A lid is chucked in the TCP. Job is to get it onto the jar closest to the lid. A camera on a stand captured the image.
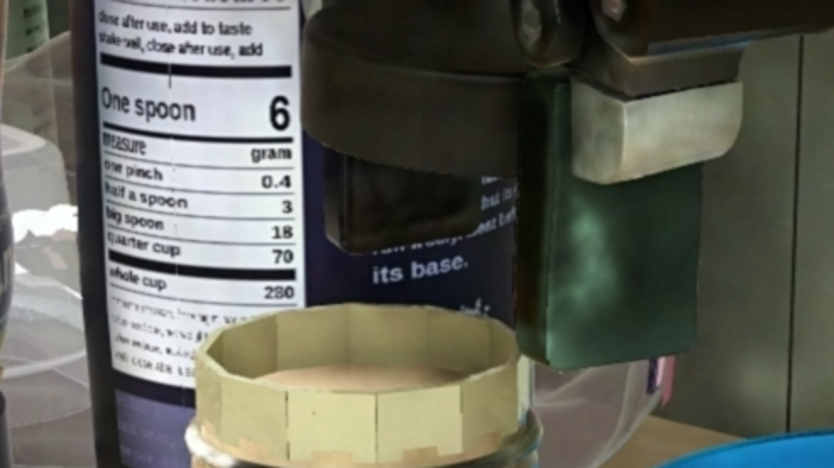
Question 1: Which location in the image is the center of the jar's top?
(361, 346)

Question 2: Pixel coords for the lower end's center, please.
(496, 127)

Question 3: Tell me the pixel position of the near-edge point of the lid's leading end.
(500, 184)

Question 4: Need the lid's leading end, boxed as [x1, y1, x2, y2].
[301, 77, 695, 184]

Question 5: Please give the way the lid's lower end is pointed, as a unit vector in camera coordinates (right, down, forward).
[-0.02, 0.95, 0.32]

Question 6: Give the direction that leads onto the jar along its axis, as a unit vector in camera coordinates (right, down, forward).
[0.02, 0.96, 0.26]

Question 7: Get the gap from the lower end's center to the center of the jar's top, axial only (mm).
31.5 mm

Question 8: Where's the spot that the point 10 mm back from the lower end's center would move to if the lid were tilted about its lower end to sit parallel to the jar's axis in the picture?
(496, 50)

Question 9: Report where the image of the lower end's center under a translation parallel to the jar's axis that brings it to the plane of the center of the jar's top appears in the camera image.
(497, 365)

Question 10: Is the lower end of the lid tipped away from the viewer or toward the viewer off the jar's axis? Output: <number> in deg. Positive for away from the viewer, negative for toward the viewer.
3

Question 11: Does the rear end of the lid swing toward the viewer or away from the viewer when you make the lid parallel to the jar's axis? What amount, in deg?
away, 3 degrees

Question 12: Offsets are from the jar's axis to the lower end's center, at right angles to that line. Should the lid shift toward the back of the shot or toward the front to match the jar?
Toward the back

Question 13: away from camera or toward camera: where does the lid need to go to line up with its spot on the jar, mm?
away from camera, 9.5 mm

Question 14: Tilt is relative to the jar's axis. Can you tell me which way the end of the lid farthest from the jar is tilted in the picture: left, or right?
Right

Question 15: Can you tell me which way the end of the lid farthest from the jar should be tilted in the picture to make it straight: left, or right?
Left

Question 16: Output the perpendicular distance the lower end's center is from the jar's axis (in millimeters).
20.2 mm
